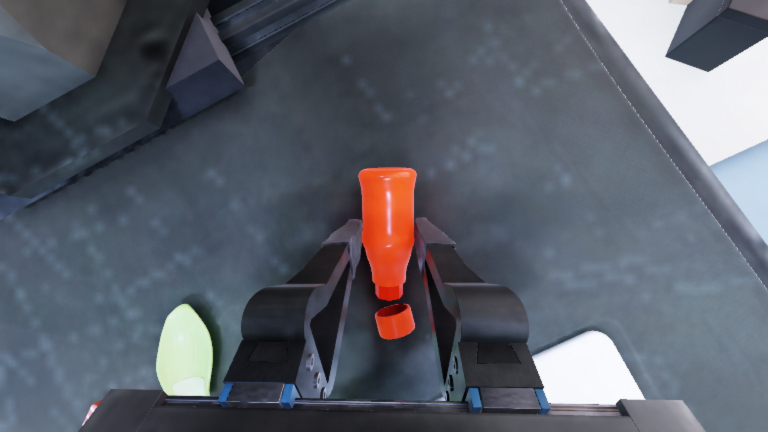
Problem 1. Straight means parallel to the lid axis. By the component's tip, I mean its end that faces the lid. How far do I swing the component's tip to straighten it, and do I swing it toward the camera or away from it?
15°, toward the camera
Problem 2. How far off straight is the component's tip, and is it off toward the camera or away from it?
15°, away from the camera
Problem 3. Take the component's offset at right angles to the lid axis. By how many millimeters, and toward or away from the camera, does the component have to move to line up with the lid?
5.7 mm toward the camera.
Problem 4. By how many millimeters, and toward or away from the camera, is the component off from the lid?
5.7 mm away from the camera.
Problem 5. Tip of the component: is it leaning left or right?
Left.
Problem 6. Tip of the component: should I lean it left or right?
Right.
